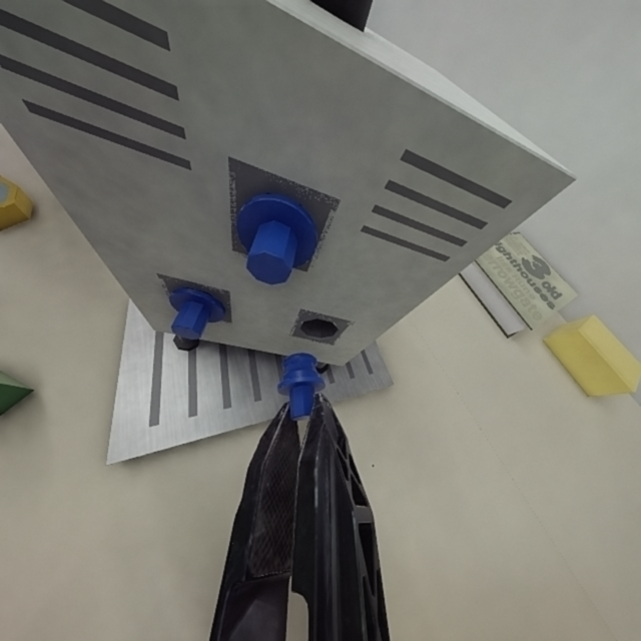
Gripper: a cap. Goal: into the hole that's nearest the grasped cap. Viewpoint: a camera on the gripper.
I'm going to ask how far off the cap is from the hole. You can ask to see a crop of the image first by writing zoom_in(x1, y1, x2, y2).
zoom_in(250, 280, 390, 420)
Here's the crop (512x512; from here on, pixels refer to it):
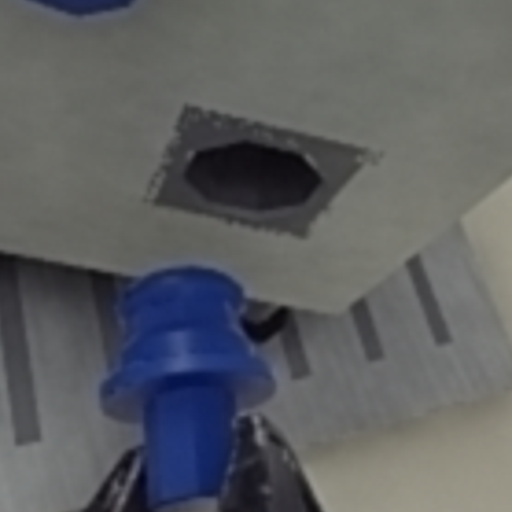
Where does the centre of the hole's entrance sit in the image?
[251, 183]
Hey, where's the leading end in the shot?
[180, 289]
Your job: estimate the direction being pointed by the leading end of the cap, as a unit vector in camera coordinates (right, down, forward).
[-0.13, -0.82, 0.55]
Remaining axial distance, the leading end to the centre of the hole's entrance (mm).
13.8 mm
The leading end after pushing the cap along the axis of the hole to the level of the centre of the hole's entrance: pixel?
[192, 202]
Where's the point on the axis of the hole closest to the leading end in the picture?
[243, 273]
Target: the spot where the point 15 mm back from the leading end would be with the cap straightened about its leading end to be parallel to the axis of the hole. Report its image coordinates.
[166, 398]
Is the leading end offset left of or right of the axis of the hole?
left
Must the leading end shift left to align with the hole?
no
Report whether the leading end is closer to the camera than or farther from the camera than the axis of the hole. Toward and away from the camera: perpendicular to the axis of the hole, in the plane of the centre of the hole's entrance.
farther
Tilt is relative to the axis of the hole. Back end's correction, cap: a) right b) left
b
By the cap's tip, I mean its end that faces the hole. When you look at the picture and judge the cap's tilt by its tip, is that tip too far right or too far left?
The tip is too far left.
